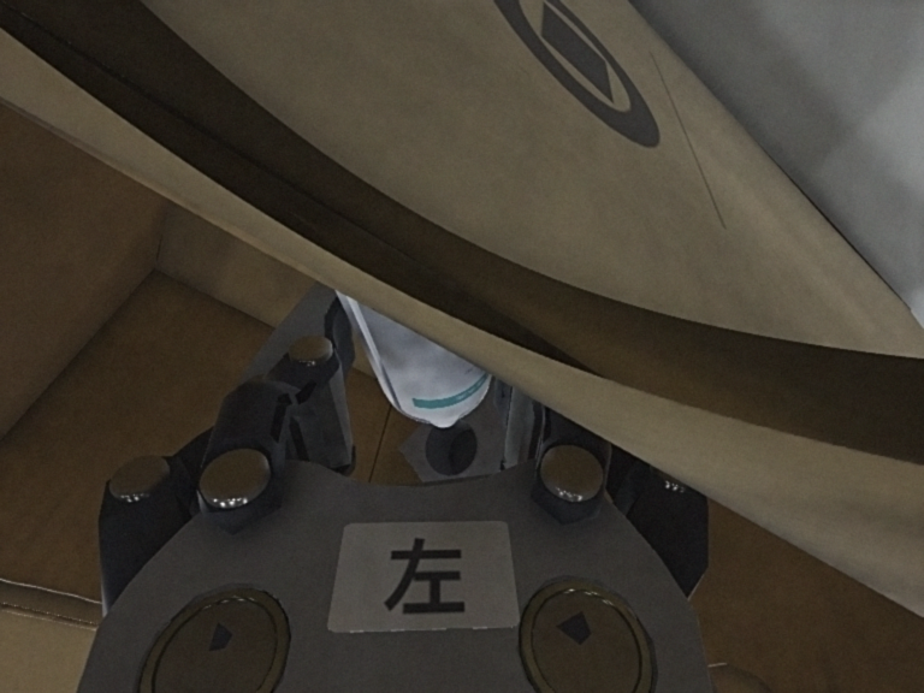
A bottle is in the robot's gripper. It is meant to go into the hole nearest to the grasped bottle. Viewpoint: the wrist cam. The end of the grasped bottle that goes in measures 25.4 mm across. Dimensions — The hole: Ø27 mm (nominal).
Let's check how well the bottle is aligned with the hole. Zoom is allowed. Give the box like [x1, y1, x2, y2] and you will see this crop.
[250, 240, 530, 520]
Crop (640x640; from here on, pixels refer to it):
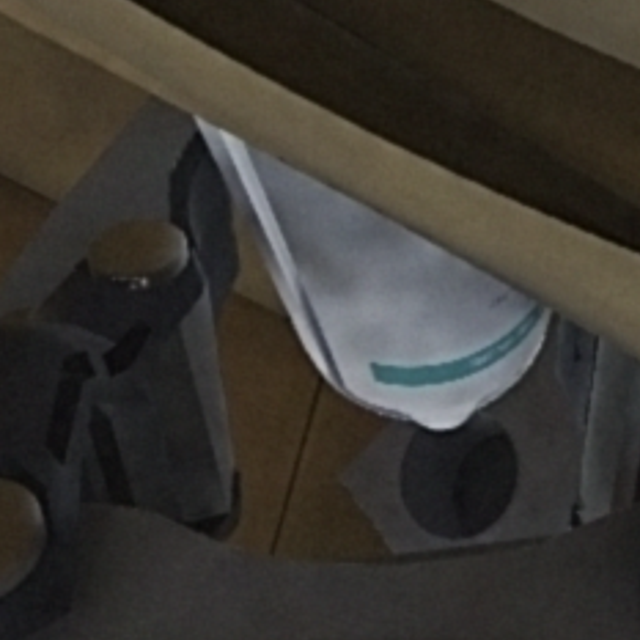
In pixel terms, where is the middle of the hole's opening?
(457, 472)
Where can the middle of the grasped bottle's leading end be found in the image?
(440, 394)
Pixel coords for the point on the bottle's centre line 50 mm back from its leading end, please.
(425, 297)
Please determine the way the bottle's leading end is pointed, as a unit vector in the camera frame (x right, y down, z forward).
[0.01, 0.43, 0.90]
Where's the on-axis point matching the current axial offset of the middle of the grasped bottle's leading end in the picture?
(426, 461)
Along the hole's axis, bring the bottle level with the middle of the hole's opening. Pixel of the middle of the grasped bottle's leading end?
(470, 409)
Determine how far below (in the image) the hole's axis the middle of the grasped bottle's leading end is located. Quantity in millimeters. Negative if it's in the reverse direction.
-13
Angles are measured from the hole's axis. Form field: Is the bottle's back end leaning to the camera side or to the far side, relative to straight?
The back end leans 19° to the camera side.
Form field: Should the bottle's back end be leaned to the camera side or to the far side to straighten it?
The back end should be leaned 19° to the far side.
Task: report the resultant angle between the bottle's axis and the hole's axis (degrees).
23°
